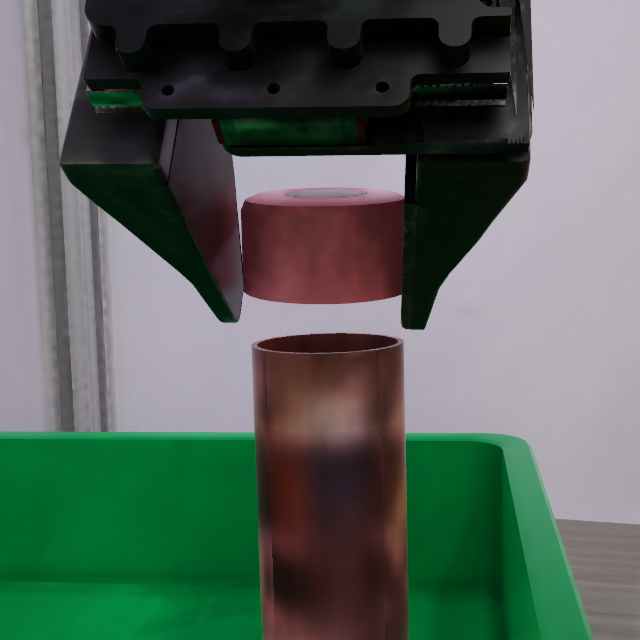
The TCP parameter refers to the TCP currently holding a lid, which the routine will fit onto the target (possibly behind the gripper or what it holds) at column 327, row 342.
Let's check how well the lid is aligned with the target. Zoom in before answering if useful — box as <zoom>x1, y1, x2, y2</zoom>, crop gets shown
<zoom>210, 150, 460, 400</zoom>
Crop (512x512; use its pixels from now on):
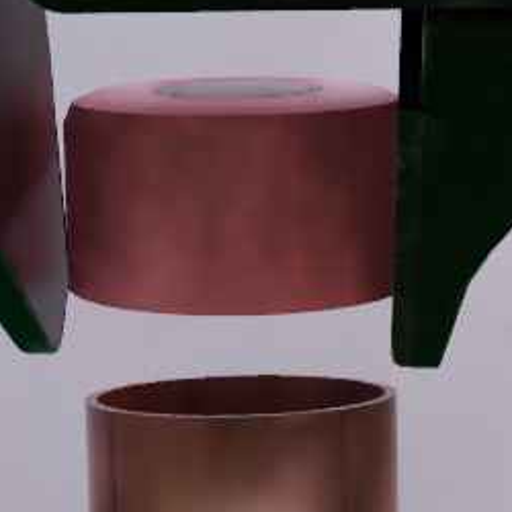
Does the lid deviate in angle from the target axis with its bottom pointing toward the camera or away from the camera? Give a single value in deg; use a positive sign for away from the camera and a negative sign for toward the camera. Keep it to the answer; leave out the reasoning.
6
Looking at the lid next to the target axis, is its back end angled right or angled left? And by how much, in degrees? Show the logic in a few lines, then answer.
Bottom at (239, 281)
20 mm back along its center line: (236, 128)
If it were straight, that would be at (235, 127)
The difference has a component of 1.8 px right
At about 7.79 px/mm, that's 1.8 / 7.79 = 0.2 mm
Its back end leans asin(0.2 / 20) = 1° that way, so its bottom points left
=> Right, 1°
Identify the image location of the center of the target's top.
(240, 394)
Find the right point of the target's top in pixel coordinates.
(397, 389)
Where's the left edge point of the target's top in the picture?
(83, 398)
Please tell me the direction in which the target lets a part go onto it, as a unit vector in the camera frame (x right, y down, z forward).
[0.03, 0.99, 0.11]
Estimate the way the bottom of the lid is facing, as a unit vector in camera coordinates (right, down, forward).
[0.02, 0.98, 0.22]
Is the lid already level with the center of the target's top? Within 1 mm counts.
No
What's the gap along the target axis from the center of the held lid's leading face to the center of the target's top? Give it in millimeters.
15.2 mm
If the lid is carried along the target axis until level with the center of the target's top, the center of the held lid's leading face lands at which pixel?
(242, 397)
